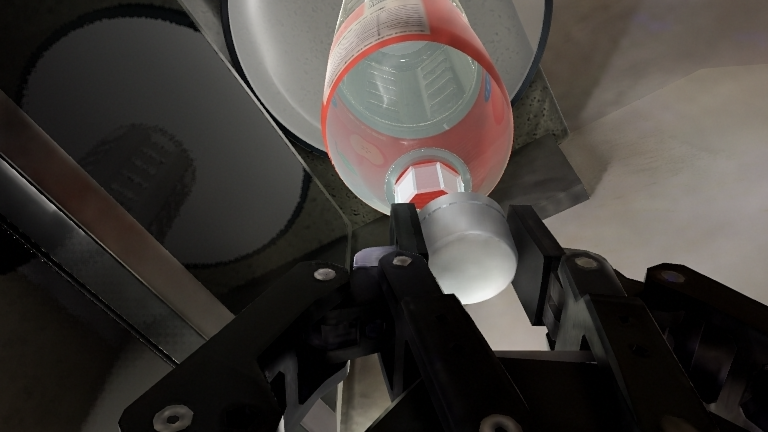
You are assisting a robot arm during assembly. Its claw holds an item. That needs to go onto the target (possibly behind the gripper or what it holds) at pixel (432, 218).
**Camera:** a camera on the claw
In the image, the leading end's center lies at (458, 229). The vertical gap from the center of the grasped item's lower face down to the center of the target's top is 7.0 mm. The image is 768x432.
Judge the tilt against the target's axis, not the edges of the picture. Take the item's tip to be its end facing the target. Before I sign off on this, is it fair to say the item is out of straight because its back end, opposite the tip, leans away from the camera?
Yes
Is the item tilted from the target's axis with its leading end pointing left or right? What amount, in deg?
left, 0.9°
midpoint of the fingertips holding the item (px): (458, 231)
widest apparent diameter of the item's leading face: 96 px
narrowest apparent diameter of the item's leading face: 71 px
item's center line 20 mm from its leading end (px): (469, 272)
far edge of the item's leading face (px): (464, 262)
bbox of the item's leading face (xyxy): [411, 191, 505, 263]
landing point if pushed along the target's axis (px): (456, 217)
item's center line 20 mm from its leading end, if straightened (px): (467, 268)
